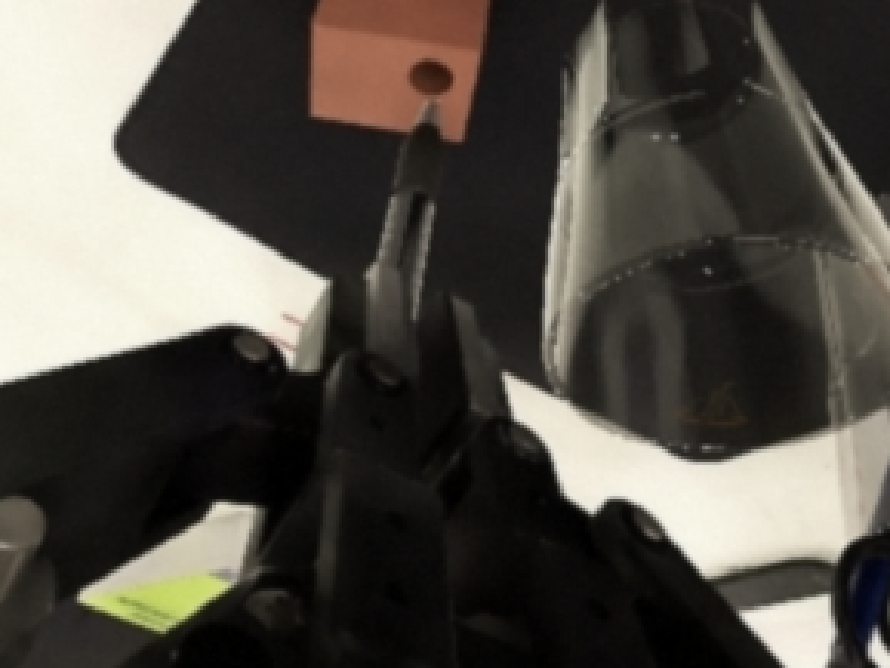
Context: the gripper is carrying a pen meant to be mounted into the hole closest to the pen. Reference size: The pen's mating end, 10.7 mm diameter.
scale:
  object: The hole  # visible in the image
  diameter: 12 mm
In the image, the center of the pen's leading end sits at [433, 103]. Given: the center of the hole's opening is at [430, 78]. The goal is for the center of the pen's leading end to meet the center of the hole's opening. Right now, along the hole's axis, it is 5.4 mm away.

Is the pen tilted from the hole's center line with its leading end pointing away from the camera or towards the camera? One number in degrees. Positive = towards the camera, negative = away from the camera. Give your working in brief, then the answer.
If it were straight, the pen would be seen about 42° from end-on
It's seen about 36° from end-on
Its tail end leans 42 - 36 = 6° towards the camera, so its leading end points away from the camera
So: -6
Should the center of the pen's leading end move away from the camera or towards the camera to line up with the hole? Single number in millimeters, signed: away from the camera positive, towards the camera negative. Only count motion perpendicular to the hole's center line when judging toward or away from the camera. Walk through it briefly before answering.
Leading end at [433, 103], hole at [430, 78]
Gap along the axis ≈ 5.4 mm
Pushed straight in, it lands at [435, 90]
Its miss has a component of 10.7 px away from the camera
Scale that way ≈ 2.91 px/mm
Offset = 10.7 / 2.91 = 3.7 mm
So: -3.7
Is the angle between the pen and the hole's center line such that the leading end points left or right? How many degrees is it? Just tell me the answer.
1° right
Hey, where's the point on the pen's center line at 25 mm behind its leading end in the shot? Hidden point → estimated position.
[420, 164]
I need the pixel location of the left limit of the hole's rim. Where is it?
[407, 74]
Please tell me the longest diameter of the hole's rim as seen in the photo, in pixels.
46
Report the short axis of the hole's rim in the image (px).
35
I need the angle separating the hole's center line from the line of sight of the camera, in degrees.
40
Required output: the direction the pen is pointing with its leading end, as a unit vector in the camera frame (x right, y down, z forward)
[0.16, -0.68, 0.72]
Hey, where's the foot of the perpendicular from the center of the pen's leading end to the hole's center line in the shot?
[427, 91]
